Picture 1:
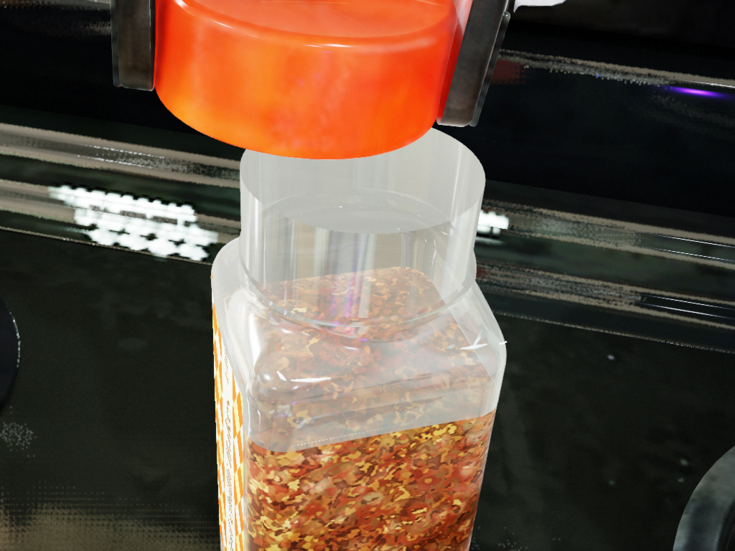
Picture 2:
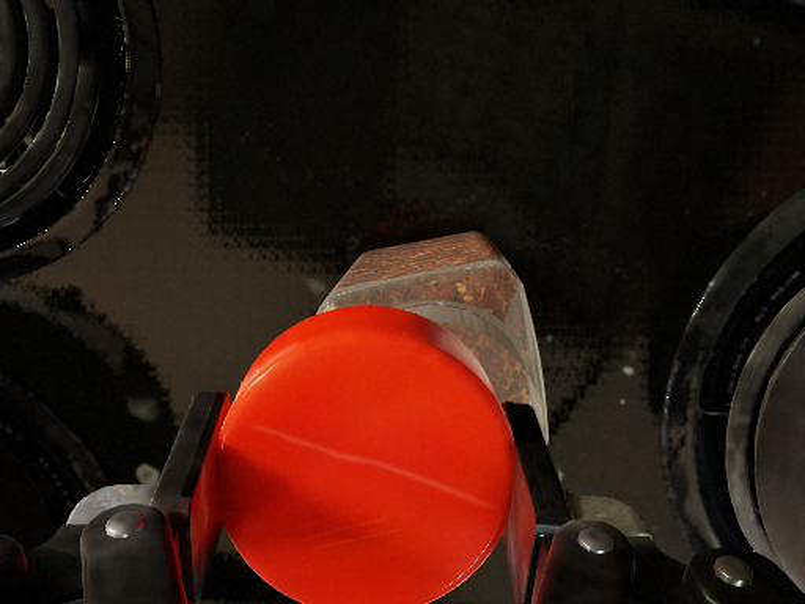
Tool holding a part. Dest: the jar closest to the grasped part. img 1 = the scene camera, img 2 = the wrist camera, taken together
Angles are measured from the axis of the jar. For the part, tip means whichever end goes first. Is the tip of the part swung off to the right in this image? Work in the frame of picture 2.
No.
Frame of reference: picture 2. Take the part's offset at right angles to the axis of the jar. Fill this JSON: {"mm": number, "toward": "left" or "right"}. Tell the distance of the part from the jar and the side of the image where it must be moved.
{"mm": 14, "toward": "right"}
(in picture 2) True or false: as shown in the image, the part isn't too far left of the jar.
False
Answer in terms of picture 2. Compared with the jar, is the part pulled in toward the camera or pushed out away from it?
Pulled in
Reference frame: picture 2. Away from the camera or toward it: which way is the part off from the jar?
toward
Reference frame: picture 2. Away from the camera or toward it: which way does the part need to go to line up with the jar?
away
